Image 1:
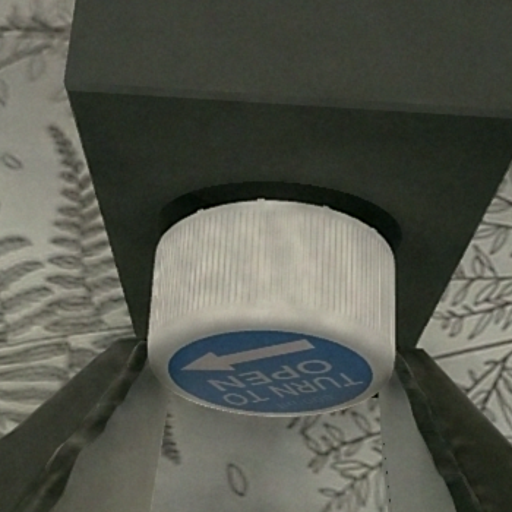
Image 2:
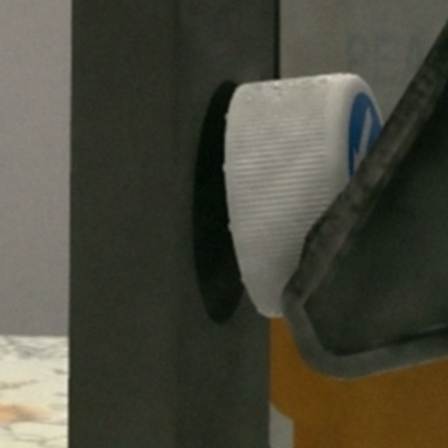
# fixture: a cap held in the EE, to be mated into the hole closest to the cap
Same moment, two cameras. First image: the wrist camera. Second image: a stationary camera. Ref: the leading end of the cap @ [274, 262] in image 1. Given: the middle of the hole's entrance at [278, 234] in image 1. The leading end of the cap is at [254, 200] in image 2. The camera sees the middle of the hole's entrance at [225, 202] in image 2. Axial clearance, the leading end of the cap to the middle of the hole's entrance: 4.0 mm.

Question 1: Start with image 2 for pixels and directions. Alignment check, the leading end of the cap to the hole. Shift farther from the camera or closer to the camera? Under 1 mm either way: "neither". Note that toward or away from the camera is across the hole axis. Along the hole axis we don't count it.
neither
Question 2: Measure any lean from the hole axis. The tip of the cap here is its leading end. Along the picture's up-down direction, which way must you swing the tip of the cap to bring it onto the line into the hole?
Upward
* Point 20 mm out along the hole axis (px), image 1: [269, 385]
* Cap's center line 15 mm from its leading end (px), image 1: [270, 370]
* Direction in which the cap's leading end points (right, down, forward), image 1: [0.05, -0.87, 0.49]
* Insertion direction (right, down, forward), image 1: [0.07, -0.93, 0.36]
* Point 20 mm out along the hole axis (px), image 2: [376, 207]
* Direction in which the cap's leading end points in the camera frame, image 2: [-0.95, 0.11, 0.28]
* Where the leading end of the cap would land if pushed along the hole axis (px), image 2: [224, 199]
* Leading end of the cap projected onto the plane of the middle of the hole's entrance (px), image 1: [276, 233]
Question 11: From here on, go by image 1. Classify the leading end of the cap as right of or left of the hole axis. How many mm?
0 mm
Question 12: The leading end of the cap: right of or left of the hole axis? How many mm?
0 mm
